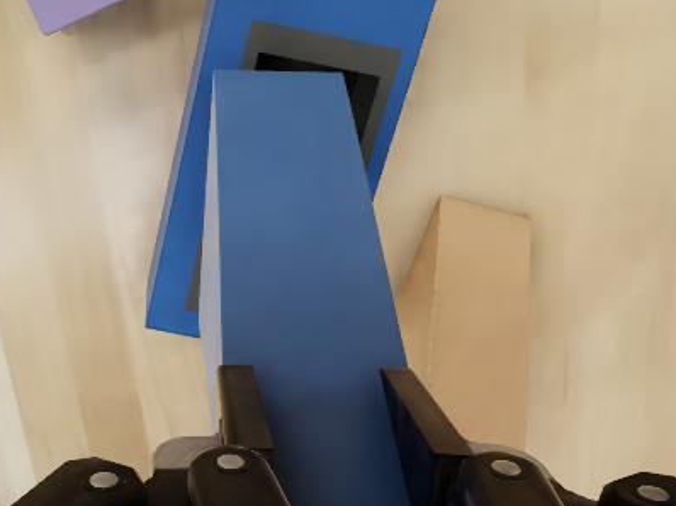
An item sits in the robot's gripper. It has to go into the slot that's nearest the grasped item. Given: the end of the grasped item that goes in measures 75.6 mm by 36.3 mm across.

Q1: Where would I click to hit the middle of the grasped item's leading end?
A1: [265, 204]

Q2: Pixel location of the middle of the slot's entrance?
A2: [286, 188]

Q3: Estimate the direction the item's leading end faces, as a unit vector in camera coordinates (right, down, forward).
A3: [0.02, -0.38, 0.92]

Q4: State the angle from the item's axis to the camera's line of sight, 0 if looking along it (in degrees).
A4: 13.7

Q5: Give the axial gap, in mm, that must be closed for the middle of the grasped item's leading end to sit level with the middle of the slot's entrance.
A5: Hard to tell when looking along the axis: roughly 1 to 31 mm. A look from the side would help.

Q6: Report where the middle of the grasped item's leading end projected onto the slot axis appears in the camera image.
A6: [297, 205]

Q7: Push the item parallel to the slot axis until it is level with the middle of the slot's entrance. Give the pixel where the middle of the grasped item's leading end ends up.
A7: [257, 186]

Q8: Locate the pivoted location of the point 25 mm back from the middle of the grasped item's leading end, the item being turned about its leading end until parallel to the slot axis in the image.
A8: [276, 225]

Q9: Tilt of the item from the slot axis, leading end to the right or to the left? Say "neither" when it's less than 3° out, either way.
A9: neither

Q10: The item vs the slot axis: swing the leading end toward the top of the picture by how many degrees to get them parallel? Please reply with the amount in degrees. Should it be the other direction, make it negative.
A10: +1.2

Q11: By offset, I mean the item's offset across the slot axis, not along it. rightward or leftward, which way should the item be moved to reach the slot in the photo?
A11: rightward

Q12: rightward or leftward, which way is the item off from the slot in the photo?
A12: leftward

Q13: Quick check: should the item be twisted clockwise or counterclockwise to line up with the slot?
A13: clockwise

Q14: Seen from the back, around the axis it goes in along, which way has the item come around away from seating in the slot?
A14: Counterclockwise
